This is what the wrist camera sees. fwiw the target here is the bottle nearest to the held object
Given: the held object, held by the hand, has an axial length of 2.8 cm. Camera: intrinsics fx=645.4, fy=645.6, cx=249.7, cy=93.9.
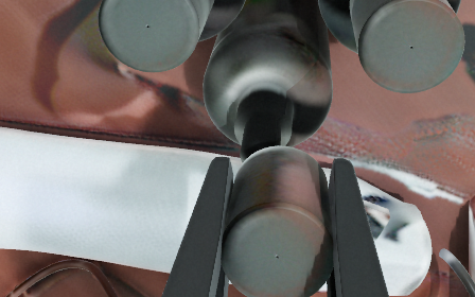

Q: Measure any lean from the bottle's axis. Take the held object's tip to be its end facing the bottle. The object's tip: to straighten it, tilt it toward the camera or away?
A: Toward, by 8.9°.
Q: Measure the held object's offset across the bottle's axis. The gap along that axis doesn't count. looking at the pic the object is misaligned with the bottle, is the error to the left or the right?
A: to the right
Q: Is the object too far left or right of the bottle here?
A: right
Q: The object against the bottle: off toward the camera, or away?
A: away
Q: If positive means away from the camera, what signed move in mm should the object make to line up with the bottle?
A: -4.7 mm
